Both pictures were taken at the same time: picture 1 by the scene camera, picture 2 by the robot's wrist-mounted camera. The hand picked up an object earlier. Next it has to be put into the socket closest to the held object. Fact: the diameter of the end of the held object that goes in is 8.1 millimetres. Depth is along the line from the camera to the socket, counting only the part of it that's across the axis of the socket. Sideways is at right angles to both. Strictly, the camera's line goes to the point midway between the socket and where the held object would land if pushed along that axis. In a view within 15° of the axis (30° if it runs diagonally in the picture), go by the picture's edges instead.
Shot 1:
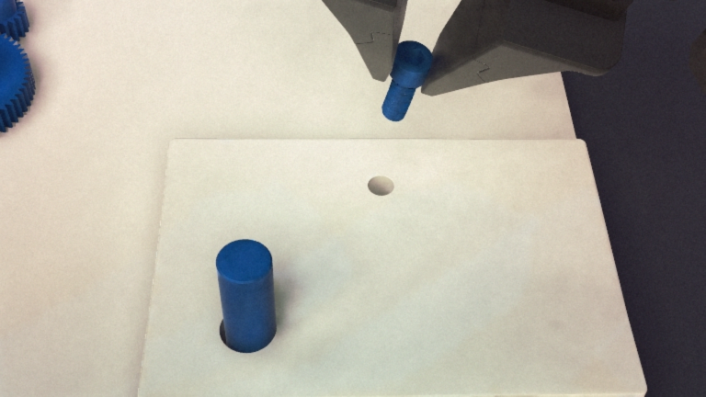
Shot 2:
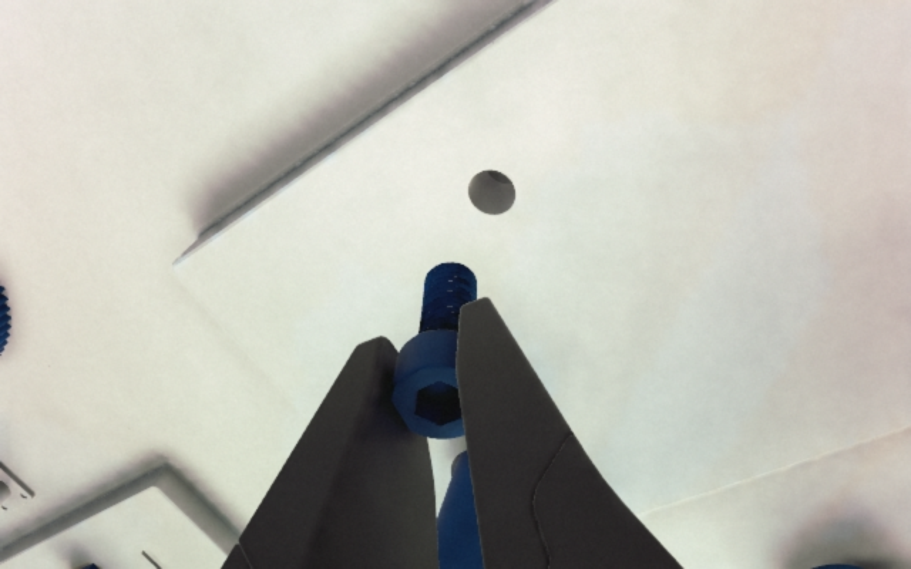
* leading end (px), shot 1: (393, 111)
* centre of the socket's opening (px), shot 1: (381, 185)
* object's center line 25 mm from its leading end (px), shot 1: (411, 62)
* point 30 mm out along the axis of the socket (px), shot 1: (386, 124)
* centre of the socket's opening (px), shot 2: (491, 192)
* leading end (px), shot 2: (450, 282)
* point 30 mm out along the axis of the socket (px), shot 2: (451, 271)
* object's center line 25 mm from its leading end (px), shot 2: (441, 388)
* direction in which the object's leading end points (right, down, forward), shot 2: [0.05, -0.55, 0.83]
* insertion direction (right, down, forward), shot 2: [0.25, -0.51, 0.82]
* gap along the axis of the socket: 35.3 mm
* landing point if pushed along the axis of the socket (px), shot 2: (498, 186)
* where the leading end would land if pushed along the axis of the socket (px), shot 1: (386, 184)
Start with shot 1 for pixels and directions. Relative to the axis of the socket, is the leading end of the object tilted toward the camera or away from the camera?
away
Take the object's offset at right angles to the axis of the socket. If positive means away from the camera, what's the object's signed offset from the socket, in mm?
+0.6 mm
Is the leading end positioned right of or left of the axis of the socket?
right
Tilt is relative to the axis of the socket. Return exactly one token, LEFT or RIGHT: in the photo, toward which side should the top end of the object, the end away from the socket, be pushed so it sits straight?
LEFT
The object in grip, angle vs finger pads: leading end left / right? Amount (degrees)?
right, 2 degrees
